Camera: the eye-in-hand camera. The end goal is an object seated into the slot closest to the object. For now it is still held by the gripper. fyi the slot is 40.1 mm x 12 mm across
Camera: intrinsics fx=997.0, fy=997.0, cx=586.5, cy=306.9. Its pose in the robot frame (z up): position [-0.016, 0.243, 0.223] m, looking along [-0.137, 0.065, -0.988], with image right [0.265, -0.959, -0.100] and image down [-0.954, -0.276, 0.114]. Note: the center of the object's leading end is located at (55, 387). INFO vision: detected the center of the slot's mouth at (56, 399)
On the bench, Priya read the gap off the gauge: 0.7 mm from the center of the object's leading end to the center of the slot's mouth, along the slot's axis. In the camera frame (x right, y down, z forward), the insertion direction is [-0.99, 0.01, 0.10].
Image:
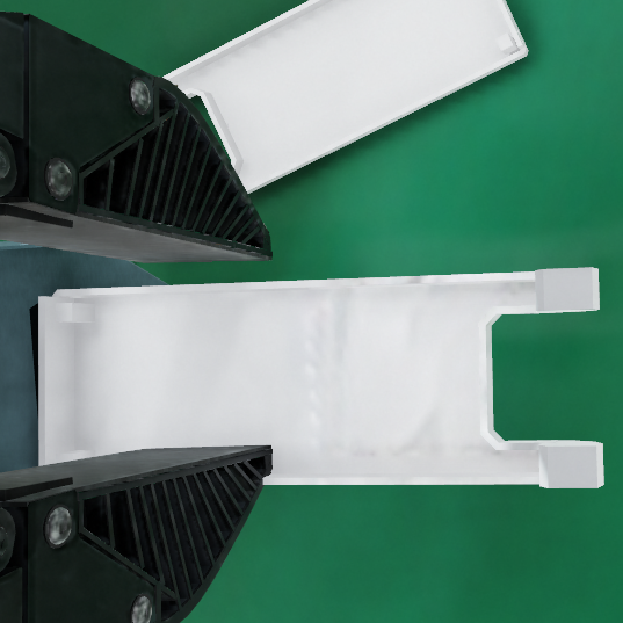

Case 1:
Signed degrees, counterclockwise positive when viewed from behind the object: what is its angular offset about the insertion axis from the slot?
-8

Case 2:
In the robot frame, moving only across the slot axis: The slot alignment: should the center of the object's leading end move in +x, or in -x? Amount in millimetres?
-x, 3 mm

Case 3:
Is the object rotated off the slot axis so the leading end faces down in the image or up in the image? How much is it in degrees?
down, 1°

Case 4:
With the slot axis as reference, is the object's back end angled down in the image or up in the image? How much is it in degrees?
up, 1°

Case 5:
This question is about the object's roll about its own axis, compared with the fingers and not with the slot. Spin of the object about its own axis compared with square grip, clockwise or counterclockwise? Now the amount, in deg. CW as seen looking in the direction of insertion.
0°

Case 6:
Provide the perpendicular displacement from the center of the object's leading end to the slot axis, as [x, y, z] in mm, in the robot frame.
[-2.6, -0.8, -1.1]

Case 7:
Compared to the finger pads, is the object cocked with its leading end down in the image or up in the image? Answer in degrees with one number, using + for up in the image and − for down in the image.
0

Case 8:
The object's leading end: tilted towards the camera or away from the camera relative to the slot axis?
away

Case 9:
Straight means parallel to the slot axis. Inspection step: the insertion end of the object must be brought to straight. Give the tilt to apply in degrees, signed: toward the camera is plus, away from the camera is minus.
3°

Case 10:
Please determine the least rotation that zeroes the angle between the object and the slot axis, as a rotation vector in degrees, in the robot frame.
[3, 1, -2]

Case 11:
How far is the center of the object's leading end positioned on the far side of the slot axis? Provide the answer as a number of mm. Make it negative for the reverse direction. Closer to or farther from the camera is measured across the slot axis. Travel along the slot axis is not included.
-2
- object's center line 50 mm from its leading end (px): (299, 382)
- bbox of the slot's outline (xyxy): [30, 295, 81, 501]
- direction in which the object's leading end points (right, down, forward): [-0.99, 0.03, 0.16]
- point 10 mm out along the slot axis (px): (105, 399)
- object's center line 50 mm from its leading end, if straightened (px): (305, 387)
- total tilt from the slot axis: 4°
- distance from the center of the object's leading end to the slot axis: 3 mm
